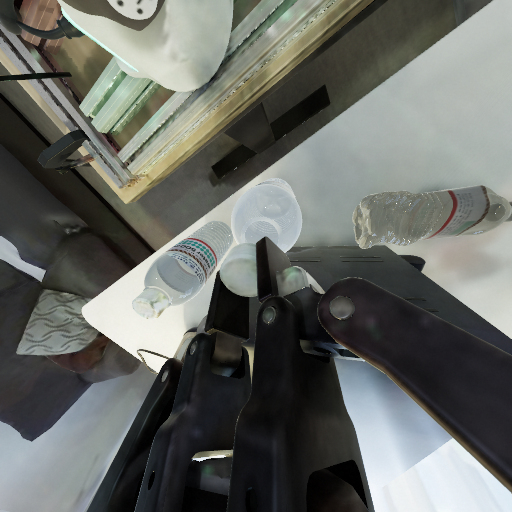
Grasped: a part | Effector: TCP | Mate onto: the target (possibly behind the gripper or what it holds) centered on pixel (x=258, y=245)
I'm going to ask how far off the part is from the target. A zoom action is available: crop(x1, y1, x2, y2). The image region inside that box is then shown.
crop(200, 210, 300, 310)
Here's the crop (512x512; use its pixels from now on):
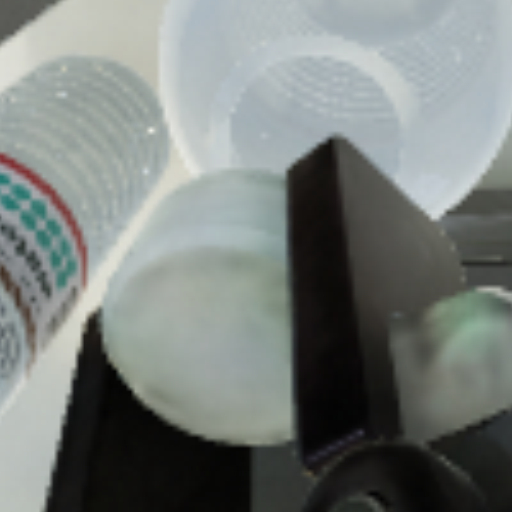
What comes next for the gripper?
Move the part 1.9 mm right and 6.7 mm to the near side. Then guide it straight on.
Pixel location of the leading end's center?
[253, 276]
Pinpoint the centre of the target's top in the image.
[301, 184]
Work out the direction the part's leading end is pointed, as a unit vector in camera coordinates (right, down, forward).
[0.15, -0.48, 0.86]
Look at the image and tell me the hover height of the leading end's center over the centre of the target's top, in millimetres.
13.1 mm
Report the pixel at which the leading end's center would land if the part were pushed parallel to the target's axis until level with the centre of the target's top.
[272, 223]
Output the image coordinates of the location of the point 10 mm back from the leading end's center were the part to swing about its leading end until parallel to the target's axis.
[234, 326]
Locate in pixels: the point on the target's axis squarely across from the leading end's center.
[285, 233]
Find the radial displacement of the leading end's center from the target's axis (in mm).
6.9 mm
